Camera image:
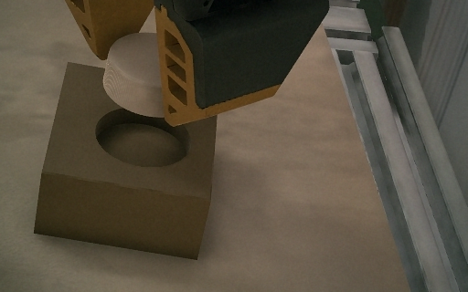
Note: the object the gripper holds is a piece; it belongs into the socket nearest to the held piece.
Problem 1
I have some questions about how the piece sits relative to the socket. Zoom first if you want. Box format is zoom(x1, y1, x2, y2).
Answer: zoom(20, 40, 210, 230)
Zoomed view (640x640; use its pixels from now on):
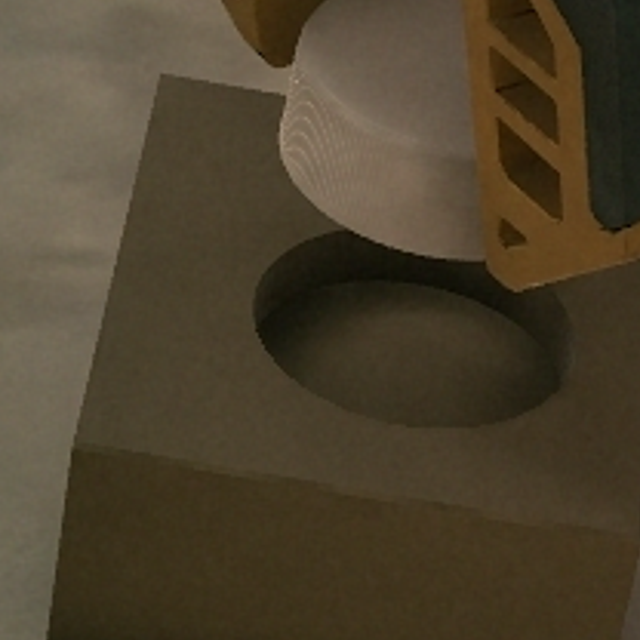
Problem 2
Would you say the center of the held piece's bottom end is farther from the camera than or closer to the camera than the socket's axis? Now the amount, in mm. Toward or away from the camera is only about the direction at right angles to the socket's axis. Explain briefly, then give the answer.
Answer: Leading end at [439, 160], socket at [415, 324]
Gap along the axis ≈ 19.6 mm
Pushed straight in, it lands at [413, 298]
Its miss has a component of 25.0 px farther from the camera
Scale that way ≈ 5.33 px/mm
Offset = 25.0 / 5.33 = 4.7 mm
Answer: 4.7 mm farther
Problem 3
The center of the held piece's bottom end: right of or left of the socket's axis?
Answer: left
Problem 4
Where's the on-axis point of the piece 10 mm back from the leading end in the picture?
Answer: [454, 88]
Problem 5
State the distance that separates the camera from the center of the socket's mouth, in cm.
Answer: 51.7 cm
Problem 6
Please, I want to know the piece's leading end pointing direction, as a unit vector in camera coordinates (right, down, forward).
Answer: [-0.20, 0.77, 0.61]
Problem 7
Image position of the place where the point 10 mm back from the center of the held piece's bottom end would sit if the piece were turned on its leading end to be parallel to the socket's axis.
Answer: [453, 87]
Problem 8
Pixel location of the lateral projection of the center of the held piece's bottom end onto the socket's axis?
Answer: [441, 186]
